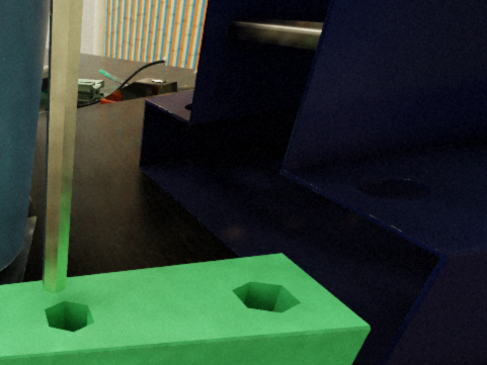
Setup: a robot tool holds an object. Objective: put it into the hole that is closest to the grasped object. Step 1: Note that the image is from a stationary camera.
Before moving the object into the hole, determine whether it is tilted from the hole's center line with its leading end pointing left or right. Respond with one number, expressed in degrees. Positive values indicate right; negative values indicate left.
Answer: -3.8
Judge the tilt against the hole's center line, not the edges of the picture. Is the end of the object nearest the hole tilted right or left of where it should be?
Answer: left
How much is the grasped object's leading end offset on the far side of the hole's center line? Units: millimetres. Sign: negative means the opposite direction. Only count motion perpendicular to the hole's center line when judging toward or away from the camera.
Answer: 4.3
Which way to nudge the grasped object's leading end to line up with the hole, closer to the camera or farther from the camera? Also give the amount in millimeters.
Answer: Closer, 4.3 mm
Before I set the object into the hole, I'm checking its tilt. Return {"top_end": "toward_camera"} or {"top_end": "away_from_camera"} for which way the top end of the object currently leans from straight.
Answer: {"top_end": "away_from_camera"}
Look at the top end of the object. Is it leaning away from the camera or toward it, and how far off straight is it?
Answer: Away from the camera, 3.0 degrees
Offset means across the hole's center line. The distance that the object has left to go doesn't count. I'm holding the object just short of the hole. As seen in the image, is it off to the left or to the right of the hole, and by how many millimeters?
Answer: To the left, 2.6 mm
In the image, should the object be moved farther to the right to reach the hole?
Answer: Yes
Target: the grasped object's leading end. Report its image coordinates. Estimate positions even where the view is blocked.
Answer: (53, 288)
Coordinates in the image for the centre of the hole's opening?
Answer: (68, 315)
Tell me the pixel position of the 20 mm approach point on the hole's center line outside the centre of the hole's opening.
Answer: (68, 218)
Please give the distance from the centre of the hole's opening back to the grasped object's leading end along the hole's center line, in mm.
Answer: 3.1 mm
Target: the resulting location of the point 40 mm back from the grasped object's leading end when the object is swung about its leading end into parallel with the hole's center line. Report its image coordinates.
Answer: (47, 54)
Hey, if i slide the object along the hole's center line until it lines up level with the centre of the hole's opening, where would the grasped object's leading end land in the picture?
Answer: (53, 301)
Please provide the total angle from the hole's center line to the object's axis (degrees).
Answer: 4.9°
